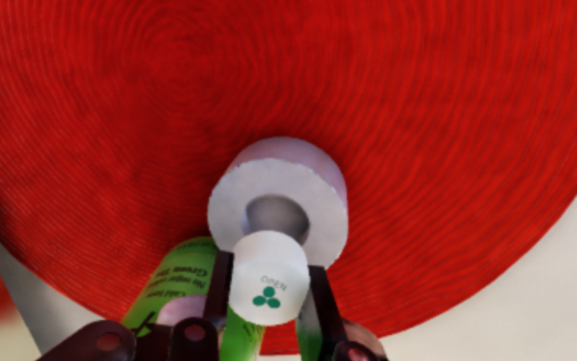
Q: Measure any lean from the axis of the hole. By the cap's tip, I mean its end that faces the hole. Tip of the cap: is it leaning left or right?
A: Left.

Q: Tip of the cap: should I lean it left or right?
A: Right.

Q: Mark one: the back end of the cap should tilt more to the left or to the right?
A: left

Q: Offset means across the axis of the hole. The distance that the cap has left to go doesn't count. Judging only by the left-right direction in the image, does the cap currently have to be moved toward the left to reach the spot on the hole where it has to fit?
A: Yes

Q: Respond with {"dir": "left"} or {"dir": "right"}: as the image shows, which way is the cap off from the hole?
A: {"dir": "right"}

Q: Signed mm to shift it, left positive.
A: 2 mm

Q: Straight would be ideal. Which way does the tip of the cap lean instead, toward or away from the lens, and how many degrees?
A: Away from the lens, 5°

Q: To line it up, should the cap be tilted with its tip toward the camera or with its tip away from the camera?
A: Tilt it 5° with its tip toward the camera.

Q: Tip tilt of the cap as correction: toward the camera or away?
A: As correction, the tip should be tilted 5° toward the camera.

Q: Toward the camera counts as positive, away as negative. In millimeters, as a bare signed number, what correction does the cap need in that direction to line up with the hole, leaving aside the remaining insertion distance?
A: 3

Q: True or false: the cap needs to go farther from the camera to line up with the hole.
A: False
